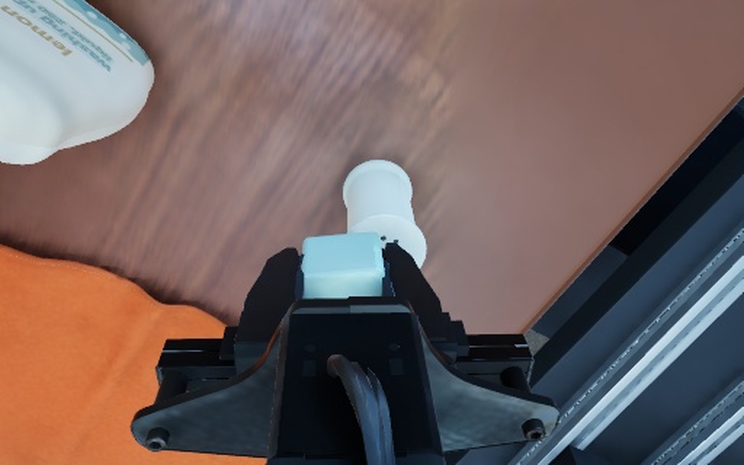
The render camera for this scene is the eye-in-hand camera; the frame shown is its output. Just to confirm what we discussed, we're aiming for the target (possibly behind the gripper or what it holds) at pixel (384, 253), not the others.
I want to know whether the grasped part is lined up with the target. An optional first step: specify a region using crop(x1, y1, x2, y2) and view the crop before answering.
crop(180, 110, 460, 390)
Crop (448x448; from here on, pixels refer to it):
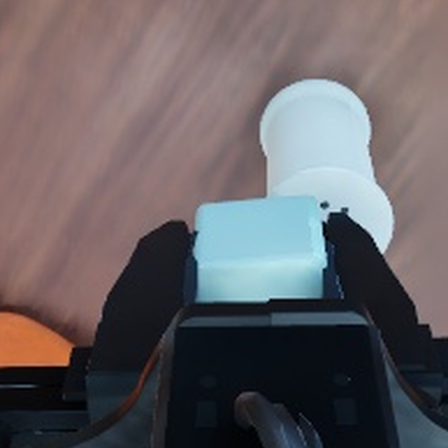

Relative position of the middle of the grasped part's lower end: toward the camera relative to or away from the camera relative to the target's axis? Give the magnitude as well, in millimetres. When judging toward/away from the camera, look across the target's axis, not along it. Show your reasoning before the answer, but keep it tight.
Leading end at [261, 247], target at [325, 229]
Gap along the axis ≈ 6.7 mm
Pushed straight on, it lands at [261, 230]
Its miss has a component of 2.6 px toward the camera
Scale that way ≈ 3.94 px/mm
Offset = 2.6 / 3.94 = 0.7 mm
=> 0.7 mm toward

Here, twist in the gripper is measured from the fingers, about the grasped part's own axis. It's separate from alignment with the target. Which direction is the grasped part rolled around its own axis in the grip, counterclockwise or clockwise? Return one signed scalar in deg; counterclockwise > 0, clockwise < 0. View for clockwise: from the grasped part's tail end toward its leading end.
6

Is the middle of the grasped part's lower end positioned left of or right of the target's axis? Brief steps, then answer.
Leading end at [261, 247], target at [325, 229]
Gap along the axis ≈ 6.7 mm
Pushed straight on, it lands at [261, 230]
Its miss has a component of 63.9 px left
Scale that way ≈ 4.61 px/mm
Offset = 63.9 / 4.61 = 13.9 mm
=> left

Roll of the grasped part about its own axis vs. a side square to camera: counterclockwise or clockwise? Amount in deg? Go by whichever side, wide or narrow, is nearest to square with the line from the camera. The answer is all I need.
4° counterclockwise

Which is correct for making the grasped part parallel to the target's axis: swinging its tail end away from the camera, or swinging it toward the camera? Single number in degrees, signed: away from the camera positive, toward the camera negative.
1
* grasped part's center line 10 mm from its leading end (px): [262, 273]
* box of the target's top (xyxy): [257, 168, 393, 285]
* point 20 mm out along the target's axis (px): [331, 282]
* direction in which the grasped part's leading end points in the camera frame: [-0.06, -0.49, 0.87]
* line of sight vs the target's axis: 32°
